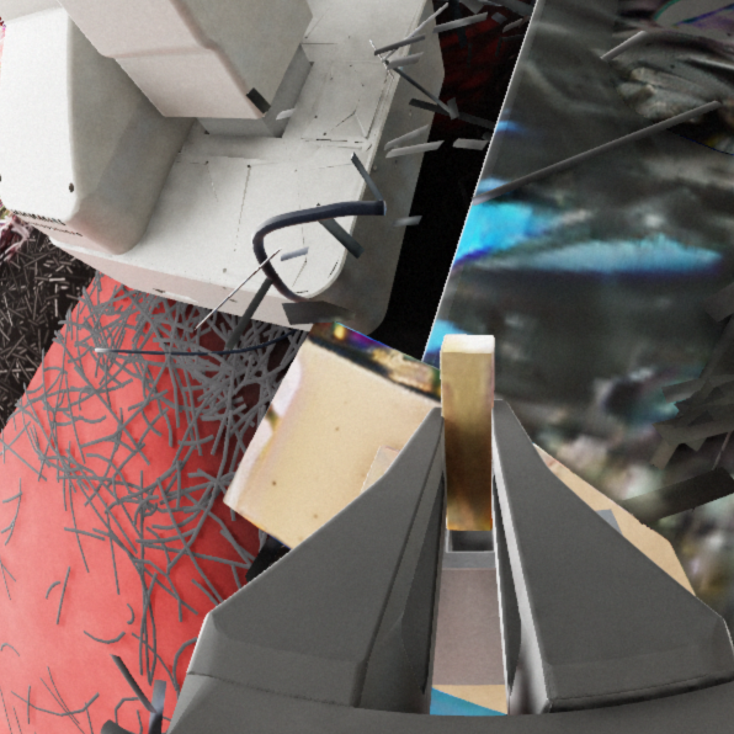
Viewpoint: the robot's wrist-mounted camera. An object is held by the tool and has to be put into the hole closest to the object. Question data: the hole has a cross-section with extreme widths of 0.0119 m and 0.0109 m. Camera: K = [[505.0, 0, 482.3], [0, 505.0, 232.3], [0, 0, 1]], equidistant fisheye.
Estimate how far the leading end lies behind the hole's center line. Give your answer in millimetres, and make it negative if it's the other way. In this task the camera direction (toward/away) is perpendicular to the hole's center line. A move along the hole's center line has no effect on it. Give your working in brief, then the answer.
Leading end at (470,518), hole at (471,539)
Gap along the axis ≈ 7.9 mm
Pushed straight in, it lands at (471,542)
Its miss has a component of 3.7 px toward the viewer
Scale that way ≈ 2.23 px/mm
Offset = 3.7 / 2.23 = 1.7 mm
=> -1.7
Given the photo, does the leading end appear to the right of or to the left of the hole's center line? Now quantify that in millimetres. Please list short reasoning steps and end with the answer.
Leading end at (470,518), hole at (471,539)
Gap along the axis ≈ 7.9 mm
Pushed straight in, it lands at (471,542)
Its miss has a component of 0.8 px to the left
Scale that way ≈ 3.92 px/mm
Offset = 0.8 / 3.92 = 0.2 mm
=> 0.2 mm left
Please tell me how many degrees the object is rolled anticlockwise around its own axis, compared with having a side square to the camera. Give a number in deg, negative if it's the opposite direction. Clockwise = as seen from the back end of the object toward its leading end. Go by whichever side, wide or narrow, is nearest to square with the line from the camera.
-3
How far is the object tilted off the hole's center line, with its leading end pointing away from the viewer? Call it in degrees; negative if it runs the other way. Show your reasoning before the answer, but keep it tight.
If it were straight, the object would be seen about 55° from end-on
It's seen about 50° from end-on
Its back end leans 55 - 50 = 5° toward the viewer, so its leading end points away from the viewer
=> 5
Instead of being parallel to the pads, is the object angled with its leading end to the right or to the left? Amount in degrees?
0 degrees
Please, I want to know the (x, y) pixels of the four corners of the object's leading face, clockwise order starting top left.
(449,505), (492,506), (492,531), (446,530)
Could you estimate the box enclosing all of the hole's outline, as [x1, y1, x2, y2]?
[447, 526, 495, 551]
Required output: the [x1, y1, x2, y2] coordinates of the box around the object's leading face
[446, 505, 492, 531]
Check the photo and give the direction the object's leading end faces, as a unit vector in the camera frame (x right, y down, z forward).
[0.00, 0.99, 0.14]
